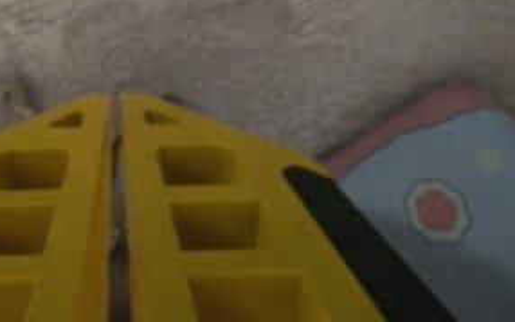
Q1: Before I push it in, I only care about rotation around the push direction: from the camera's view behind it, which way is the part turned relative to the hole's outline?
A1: Clockwise
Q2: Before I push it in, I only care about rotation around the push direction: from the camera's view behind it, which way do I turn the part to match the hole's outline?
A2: Counterclockwise
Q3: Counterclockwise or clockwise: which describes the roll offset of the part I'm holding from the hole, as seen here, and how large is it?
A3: Clockwise, 12°.
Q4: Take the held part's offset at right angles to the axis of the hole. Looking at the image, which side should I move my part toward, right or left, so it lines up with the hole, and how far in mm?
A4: Left, 1 mm
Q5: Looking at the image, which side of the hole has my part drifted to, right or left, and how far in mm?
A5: Right, 1 mm
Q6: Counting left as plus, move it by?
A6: 1 mm
